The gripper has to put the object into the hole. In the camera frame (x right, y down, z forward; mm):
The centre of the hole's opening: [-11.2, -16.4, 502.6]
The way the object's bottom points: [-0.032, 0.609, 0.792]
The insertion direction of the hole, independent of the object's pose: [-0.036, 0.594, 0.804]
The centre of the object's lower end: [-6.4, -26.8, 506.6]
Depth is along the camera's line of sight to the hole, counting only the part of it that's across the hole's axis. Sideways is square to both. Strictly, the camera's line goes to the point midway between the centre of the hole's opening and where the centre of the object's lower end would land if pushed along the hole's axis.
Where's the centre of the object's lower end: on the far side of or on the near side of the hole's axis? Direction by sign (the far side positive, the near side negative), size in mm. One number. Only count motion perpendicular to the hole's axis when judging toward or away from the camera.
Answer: 10.9
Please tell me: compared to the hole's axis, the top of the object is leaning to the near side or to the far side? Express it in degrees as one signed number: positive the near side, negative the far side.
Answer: -1.1
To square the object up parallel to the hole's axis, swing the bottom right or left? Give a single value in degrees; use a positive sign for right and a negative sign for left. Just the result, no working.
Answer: -0.2
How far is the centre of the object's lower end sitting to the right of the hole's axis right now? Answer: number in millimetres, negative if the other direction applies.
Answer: 4.4
